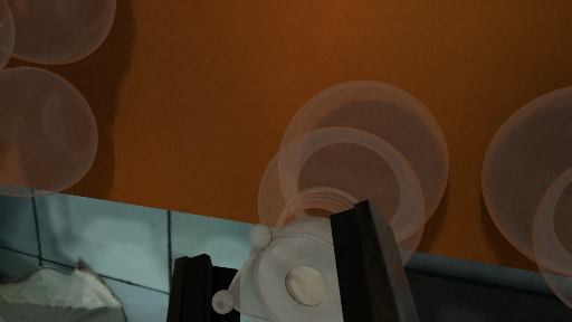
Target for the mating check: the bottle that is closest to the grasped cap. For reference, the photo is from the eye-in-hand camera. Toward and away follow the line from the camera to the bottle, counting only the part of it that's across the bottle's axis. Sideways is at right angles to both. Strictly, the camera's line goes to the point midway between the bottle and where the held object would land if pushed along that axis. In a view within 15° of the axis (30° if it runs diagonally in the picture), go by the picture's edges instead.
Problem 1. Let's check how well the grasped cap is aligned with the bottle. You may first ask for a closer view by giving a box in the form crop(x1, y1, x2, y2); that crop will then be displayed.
crop(210, 112, 420, 322)
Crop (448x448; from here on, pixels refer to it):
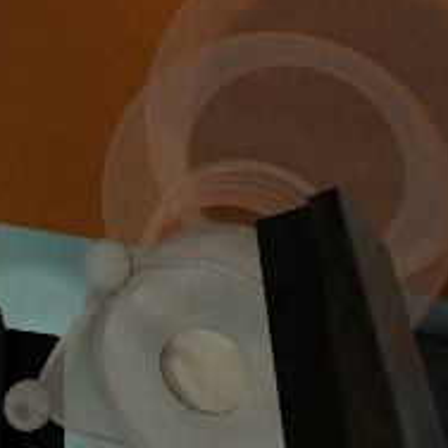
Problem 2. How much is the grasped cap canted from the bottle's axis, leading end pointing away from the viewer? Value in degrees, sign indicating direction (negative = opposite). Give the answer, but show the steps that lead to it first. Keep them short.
If it were straight, the grasped cap would be seen about 33° from end-on
It's seen about 30° from end-on
Its tail end leans 33 - 30 = 3° toward the viewer, so its leading end points away from the viewer
Final answer: +3
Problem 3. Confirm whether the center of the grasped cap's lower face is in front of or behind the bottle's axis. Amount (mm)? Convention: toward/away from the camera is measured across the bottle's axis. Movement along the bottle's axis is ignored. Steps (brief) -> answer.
Leading end at (231, 330), bottle at (230, 291)
Gap along the axis ≈ 8.1 mm
Pushed straight on, it lands at (241, 307)
Its miss has a component of 9.2 px away from the viewer
Scale that way ≈ 4.82 px/mm
Offset = 9.2 / 4.82 = 1.9 mm
Final answer: Behind, 1.9 mm
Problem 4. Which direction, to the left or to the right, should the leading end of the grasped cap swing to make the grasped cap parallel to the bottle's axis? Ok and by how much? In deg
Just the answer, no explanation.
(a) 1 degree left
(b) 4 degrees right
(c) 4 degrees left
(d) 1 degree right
c
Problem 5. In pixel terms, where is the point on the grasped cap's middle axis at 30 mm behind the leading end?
(172, 422)
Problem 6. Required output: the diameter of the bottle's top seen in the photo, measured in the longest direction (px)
206 px
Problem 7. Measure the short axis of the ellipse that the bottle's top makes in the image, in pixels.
177 px
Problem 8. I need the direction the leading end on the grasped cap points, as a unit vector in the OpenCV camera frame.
[0.34, -0.20, 0.92]
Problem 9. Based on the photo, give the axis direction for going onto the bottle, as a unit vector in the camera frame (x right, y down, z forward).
[0.31, -0.29, 0.91]
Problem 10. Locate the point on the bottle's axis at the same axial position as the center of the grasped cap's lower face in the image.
(219, 313)
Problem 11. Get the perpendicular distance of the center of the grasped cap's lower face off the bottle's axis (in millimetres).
3.5 mm
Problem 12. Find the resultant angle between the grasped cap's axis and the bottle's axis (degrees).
5 degrees
